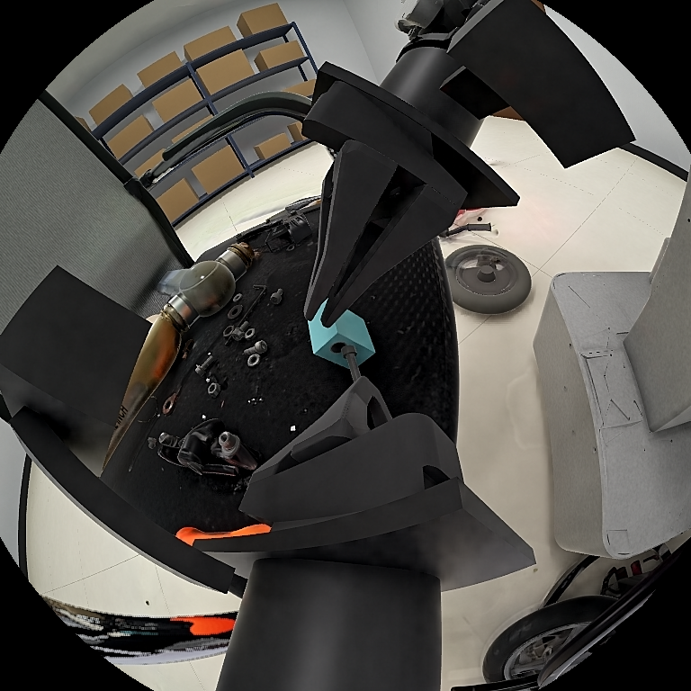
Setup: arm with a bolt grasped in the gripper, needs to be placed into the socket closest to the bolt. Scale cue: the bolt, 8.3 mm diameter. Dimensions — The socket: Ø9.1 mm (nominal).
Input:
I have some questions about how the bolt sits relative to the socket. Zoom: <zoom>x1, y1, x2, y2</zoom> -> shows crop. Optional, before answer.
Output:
<zoom>300, 310, 400, 410</zoom>
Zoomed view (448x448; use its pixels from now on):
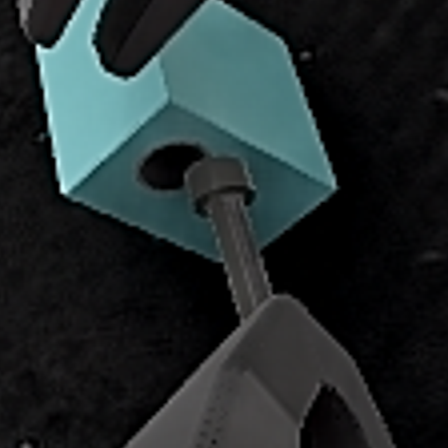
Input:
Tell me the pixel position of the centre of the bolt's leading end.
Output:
(214, 168)
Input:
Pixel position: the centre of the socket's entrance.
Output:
(173, 167)
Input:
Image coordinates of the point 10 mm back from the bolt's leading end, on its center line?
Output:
(233, 234)
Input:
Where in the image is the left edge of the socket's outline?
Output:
(140, 176)
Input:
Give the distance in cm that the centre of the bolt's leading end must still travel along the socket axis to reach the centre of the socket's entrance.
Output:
0.23 cm
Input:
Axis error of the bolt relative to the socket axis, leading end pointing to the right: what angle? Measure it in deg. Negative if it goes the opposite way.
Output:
-1
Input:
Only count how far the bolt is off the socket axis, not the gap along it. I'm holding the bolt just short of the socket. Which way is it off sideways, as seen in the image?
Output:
Right.
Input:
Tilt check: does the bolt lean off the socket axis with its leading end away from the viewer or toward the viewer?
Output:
Toward
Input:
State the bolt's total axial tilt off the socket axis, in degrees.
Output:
9
